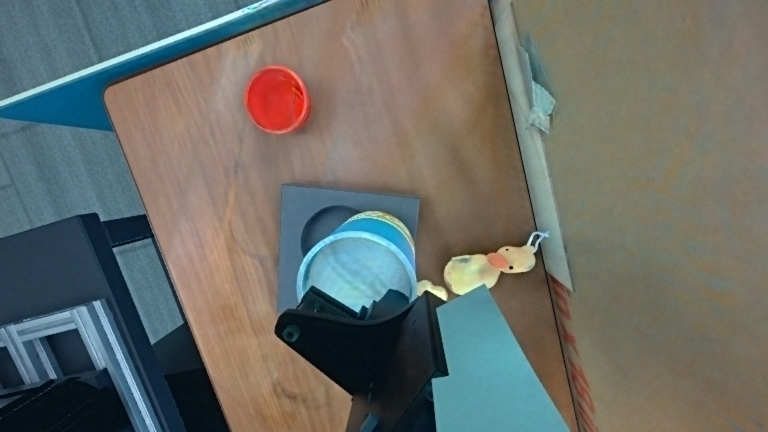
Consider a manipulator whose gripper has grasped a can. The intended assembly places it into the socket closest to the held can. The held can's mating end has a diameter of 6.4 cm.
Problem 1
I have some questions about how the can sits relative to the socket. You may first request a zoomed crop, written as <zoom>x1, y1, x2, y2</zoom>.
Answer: <zoom>250, 80, 530, 360</zoom>
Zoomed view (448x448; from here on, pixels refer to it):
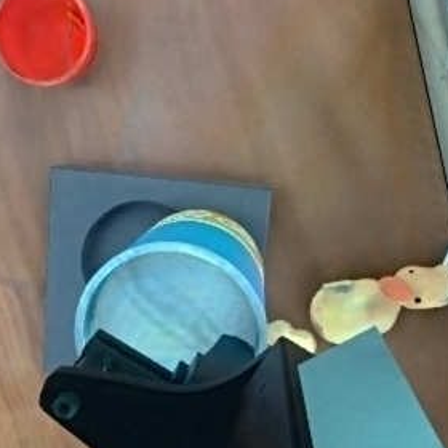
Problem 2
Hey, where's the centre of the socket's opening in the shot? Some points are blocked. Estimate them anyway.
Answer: [144, 264]
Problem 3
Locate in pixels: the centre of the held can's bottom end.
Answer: [198, 273]
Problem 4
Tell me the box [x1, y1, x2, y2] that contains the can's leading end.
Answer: [134, 210, 263, 334]
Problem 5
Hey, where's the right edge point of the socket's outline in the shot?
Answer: [208, 266]
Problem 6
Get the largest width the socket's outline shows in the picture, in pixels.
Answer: 130 px
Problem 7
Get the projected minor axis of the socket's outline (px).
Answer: 123 px
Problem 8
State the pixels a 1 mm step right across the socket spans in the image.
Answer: 2.0
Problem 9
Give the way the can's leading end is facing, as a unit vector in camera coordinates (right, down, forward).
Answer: [0.09, -0.16, 0.98]
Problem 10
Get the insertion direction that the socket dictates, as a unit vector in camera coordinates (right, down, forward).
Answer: [0.09, -0.16, 0.98]
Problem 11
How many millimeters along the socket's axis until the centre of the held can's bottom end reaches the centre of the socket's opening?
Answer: 0.6 mm
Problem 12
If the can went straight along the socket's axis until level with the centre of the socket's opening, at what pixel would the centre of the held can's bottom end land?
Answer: [198, 273]
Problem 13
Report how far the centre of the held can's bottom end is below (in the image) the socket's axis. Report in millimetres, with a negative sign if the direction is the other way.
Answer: 3.7
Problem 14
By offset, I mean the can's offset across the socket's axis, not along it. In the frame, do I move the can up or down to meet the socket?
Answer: up
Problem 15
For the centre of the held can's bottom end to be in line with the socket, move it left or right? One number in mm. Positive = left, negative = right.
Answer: 27.2
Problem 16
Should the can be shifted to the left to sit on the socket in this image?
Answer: Yes
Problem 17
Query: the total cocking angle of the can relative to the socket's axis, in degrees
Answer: 0.1°
